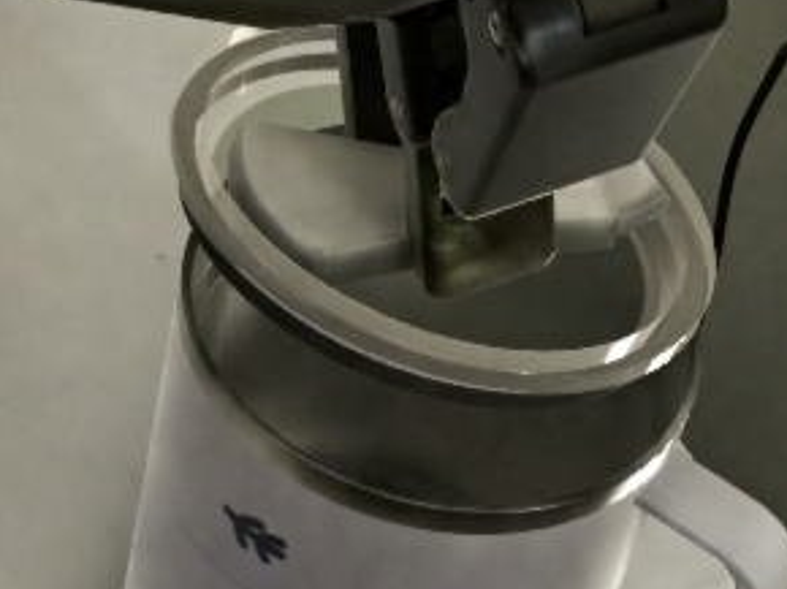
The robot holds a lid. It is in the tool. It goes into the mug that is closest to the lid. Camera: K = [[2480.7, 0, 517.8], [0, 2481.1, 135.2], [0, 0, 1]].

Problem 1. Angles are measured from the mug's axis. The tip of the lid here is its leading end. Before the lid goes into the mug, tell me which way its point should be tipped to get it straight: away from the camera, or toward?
Away
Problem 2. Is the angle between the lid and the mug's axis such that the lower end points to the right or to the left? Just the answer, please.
left
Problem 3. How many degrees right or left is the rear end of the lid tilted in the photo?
6° right.
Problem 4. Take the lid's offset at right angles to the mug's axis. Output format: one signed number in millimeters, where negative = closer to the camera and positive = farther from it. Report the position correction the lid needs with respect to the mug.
3.2
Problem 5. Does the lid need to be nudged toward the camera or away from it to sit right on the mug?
Away from it
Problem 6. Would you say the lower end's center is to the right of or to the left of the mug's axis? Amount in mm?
5.9 mm left
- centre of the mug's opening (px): (446, 301)
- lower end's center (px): (430, 227)
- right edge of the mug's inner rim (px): (692, 372)
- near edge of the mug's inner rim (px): (392, 492)
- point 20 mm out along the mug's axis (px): (471, 217)
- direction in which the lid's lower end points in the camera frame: [-0.34, 0.77, 0.54]
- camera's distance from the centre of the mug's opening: 41.6 cm
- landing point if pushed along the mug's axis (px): (409, 304)
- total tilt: 10°
